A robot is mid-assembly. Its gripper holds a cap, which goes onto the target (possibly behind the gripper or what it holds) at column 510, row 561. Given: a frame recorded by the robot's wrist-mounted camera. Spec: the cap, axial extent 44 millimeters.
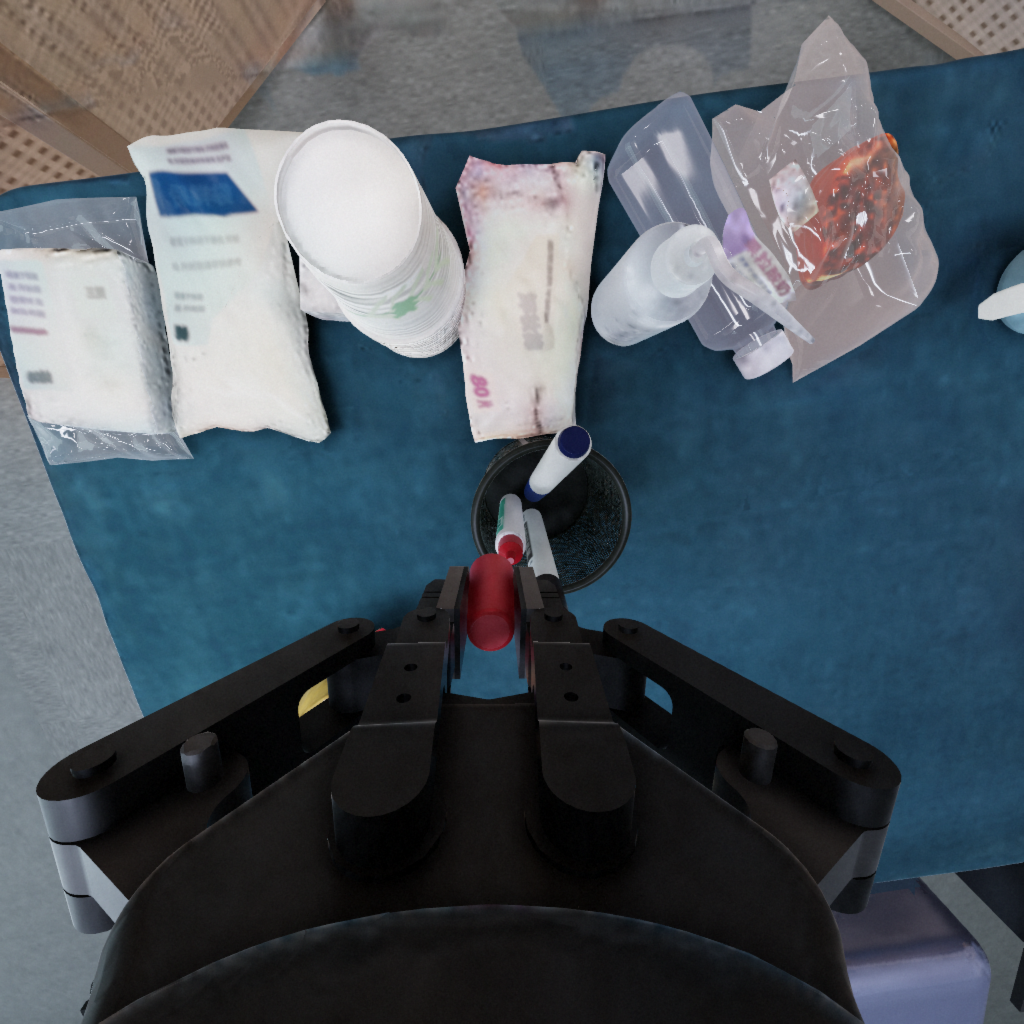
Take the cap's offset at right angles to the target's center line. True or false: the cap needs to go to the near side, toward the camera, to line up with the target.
False

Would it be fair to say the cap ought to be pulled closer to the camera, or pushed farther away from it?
pushed

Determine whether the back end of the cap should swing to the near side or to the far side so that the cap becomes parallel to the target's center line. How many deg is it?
Near side, 1°

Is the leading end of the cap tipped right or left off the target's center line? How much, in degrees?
0°

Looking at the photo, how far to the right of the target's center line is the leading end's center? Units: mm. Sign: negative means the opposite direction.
-8.4

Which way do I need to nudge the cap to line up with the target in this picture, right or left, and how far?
Right, 8.4 mm
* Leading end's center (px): (491, 574)
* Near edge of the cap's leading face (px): (490, 553)
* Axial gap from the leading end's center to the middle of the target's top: 33.0 mm
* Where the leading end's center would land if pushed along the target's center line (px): (492, 547)
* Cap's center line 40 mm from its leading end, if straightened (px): (490, 623)
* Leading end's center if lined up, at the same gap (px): (513, 589)
